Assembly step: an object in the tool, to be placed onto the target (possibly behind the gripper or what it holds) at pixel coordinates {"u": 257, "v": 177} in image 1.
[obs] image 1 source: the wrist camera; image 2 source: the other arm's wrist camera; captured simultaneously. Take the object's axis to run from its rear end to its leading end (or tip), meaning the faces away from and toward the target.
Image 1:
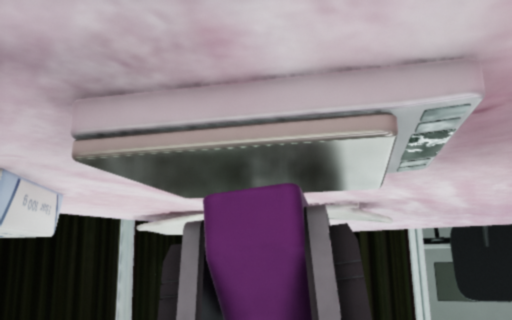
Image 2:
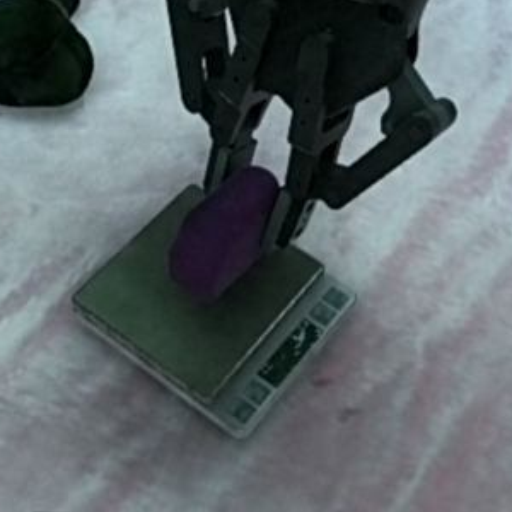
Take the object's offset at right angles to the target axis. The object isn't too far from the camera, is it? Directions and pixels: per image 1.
No, it isn't.

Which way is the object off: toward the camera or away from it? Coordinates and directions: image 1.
Toward the camera, 17 mm.

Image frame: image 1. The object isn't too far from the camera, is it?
No, it isn't.

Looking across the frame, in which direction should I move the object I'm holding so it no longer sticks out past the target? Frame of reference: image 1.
To the left.

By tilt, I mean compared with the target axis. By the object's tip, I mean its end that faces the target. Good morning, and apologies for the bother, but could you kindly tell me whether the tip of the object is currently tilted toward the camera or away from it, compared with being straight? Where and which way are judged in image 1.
Away

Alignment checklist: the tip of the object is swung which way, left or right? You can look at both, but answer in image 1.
left

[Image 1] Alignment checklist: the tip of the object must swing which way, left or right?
right

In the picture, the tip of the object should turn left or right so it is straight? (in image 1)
right
